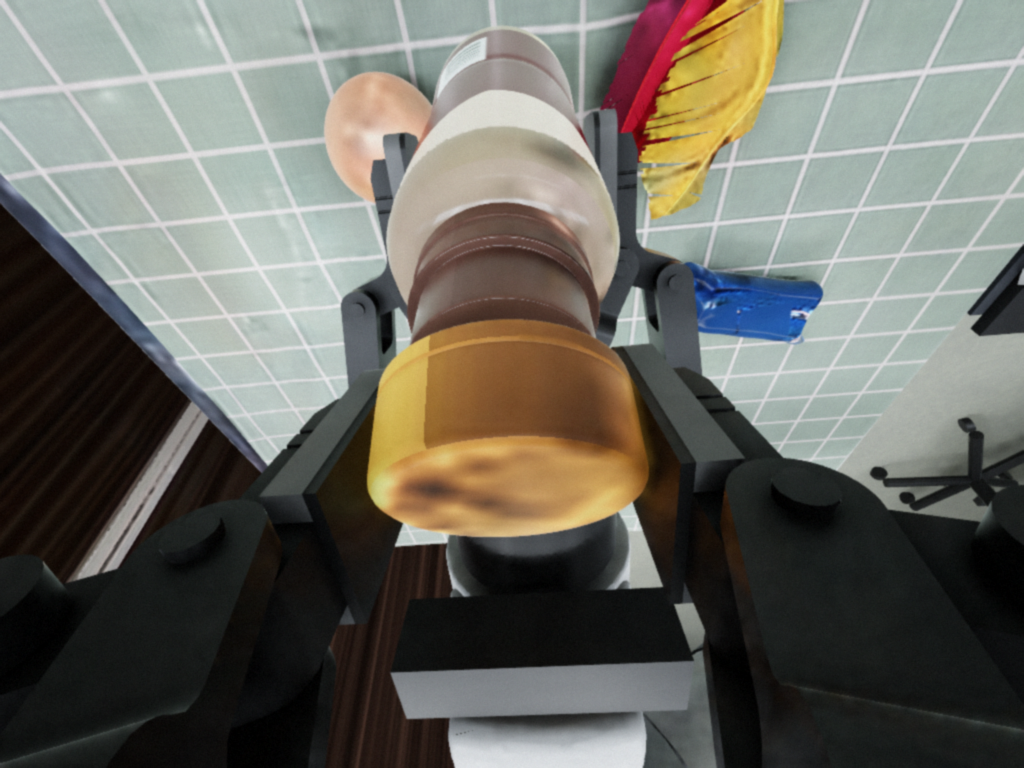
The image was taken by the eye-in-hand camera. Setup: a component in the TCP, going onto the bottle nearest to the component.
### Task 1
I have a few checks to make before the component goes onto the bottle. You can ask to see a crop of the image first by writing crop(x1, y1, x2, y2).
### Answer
crop(400, 180, 770, 550)
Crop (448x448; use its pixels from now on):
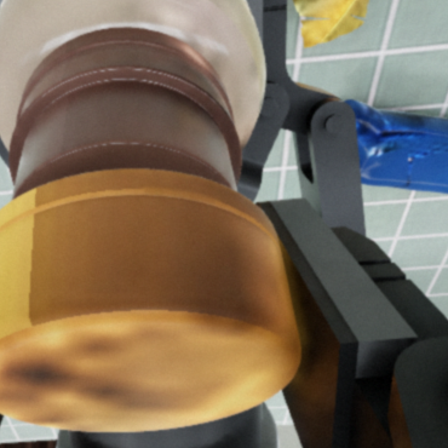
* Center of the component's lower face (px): (127, 269)
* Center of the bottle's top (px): (125, 239)
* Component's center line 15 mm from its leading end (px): (132, 377)
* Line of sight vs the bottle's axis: 45.5°
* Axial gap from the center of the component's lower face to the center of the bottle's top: 8 mm
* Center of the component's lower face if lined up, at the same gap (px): (126, 280)
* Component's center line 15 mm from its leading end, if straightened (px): (129, 368)
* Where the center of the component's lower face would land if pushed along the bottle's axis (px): (126, 228)
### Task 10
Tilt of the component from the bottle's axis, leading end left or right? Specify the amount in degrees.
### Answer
Left, 1.3°
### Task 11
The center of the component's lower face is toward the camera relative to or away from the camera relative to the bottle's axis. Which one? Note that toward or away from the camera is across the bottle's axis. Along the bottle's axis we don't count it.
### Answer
Toward
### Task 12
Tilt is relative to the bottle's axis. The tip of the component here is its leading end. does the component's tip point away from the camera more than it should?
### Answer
no
